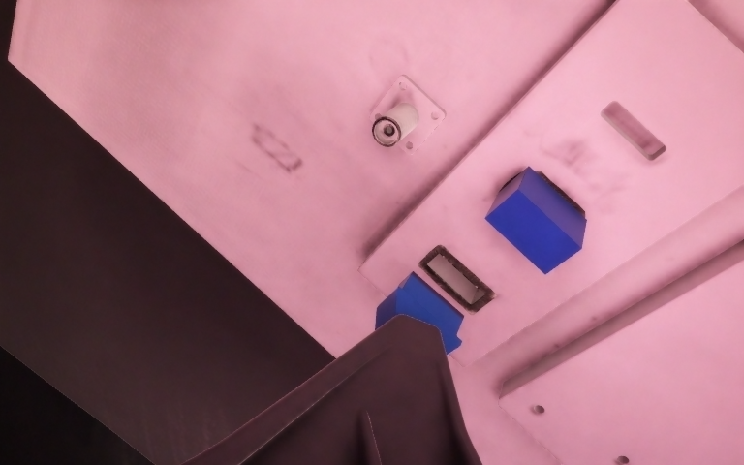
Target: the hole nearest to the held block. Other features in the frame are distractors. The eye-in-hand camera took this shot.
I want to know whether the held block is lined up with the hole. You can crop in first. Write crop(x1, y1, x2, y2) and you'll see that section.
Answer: crop(370, 190, 550, 370)
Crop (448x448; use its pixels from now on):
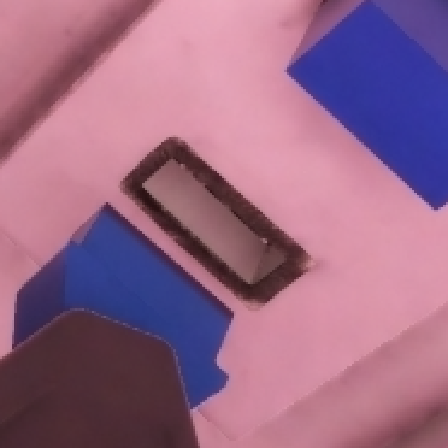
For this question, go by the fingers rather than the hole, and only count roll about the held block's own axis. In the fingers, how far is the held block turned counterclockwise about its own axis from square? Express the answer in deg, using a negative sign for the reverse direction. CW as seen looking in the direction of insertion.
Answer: 0.1
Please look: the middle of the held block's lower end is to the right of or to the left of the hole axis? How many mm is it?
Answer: Left, 3.3 mm
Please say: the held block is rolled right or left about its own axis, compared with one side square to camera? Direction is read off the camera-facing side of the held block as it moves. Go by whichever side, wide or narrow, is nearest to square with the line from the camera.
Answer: Right
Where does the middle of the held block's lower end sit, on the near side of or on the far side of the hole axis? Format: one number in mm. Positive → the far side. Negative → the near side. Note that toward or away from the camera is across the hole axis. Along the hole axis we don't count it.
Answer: -6.6
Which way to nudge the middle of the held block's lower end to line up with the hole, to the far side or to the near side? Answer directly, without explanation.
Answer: Far side
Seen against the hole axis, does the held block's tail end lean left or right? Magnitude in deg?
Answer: Right, 1.4°
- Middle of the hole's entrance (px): (212, 223)
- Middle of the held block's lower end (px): (153, 273)
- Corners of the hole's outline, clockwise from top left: (137, 187), (173, 155), (289, 261), (250, 290)
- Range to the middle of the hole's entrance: 16.7 cm
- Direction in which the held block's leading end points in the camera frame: [0.38, -0.47, 0.80]
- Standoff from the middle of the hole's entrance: 22.1 mm
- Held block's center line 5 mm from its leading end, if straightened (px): (138, 299)
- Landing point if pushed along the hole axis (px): (209, 173)
